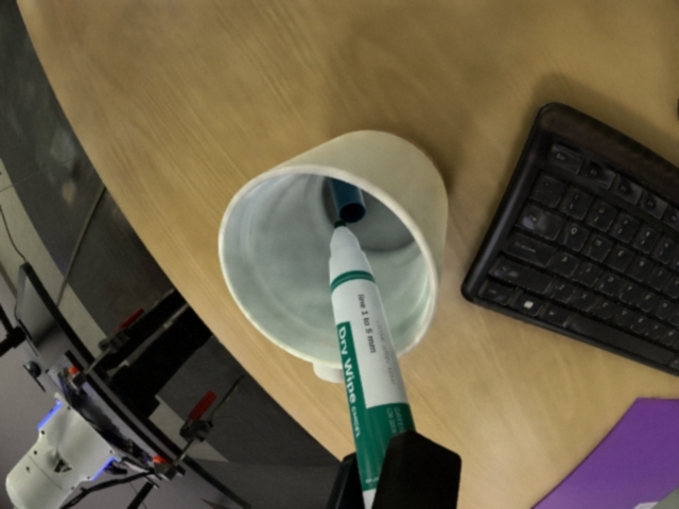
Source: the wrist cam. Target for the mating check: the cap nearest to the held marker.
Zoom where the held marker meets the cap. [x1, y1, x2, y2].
[270, 150, 380, 260]
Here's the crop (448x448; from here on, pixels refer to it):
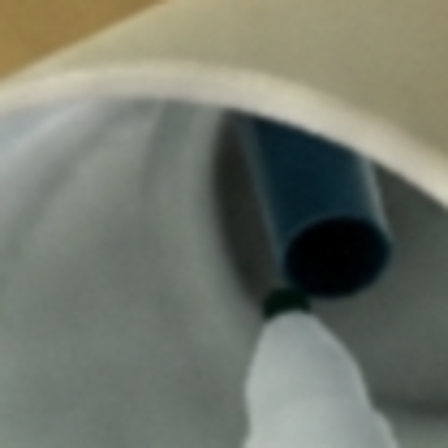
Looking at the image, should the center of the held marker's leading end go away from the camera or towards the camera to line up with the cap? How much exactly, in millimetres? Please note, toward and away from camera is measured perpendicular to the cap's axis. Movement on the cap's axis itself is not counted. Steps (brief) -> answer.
Leading end at (288, 290), cap at (335, 257)
Gap along the axis ≈ 13.6 mm
Pushed straight in, it lands at (272, 217)
Its miss has a component of 54.2 px towards the camera
Scale that way ≈ 6.25 px/mm
Offset = 54.2 / 6.25 = 8.7 mm
Answer: Away, 8.7 mm
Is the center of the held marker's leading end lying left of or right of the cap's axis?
Left
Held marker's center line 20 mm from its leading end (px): (317, 417)
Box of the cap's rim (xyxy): [283, 216, 386, 296]
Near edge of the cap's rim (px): (326, 218)
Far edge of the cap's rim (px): (343, 295)
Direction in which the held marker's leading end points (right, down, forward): [-0.14, -0.73, 0.67]
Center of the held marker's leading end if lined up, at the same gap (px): (354, 331)
